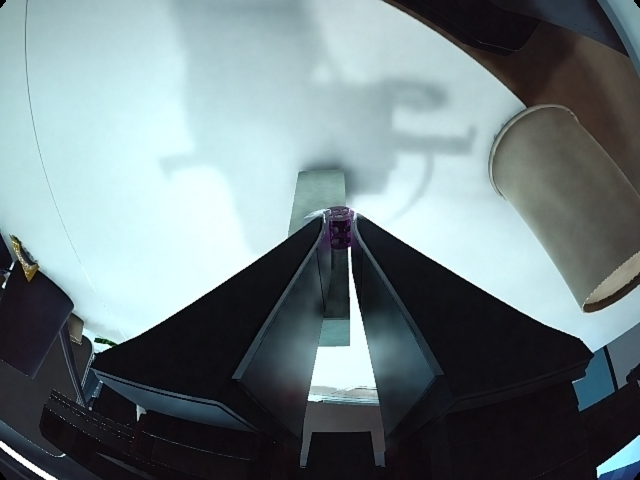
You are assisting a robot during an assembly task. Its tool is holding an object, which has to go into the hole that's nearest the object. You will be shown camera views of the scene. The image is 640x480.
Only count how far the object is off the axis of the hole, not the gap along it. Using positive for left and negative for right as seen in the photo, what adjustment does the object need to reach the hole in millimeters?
+9 mm
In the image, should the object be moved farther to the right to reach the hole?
No
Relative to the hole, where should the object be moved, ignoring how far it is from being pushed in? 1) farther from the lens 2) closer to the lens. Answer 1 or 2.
2
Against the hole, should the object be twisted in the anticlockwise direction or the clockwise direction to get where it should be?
clockwise
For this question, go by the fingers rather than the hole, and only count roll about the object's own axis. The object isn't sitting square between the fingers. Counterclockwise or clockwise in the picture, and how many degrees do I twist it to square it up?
Clockwise, 10°
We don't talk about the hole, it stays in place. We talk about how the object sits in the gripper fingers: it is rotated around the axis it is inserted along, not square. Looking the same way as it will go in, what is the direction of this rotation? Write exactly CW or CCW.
CCW
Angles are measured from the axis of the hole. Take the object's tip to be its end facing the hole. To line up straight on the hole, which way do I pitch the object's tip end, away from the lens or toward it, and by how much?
Away from the lens, 14°
